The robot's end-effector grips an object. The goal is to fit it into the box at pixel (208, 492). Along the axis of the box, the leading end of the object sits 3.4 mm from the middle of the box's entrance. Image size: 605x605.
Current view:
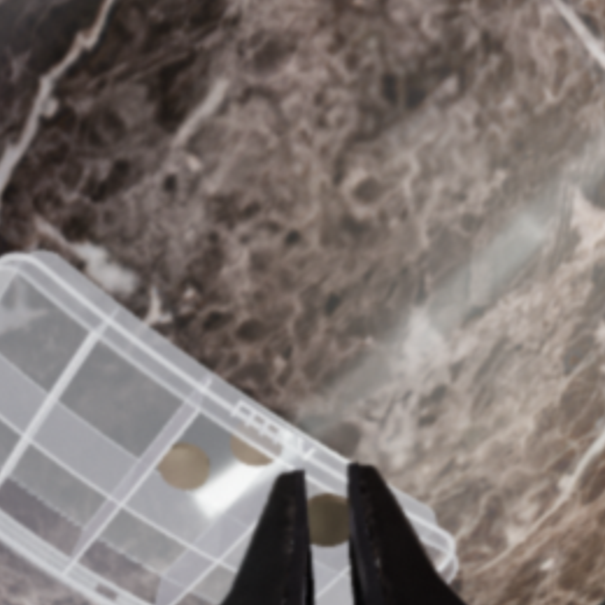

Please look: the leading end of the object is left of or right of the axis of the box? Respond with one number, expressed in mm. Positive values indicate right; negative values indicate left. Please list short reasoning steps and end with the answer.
Leading end at [327, 512], box at [208, 492]
Gap along the axis ≈ 3.4 mm
Pushed straight in, it lands at [325, 503]
Its miss has a component of 117.5 px right
Scale that way ≈ 4.86 px/mm
Offset = 117.5 / 4.86 = 24.2 mm
=> 24.2

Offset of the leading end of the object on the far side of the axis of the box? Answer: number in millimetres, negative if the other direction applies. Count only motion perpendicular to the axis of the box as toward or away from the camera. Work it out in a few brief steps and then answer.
Leading end at [327, 512], box at [208, 492]
Gap along the axis ≈ 3.4 mm
Pushed straight in, it lands at [325, 503]
Its miss has a component of 10.0 px away from the camera
Scale that way ≈ 3.78 px/mm
Offset = 10.0 / 3.78 = 2.6 mm
=> 2.6

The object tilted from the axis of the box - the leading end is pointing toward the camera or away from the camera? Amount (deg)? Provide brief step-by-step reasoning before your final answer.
If it were straight, the object would be seen about 37° from end-on
It's seen about 36° from end-on
Its back end leans 37 - 36 = 1° toward the camera, so its leading end points away from the camera
=> 1° away
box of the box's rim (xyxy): [123, 411, 299, 560]
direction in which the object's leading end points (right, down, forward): [-0.01, -0.05, 1.00]
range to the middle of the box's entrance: 11.5 cm
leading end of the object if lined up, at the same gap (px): [206, 502]
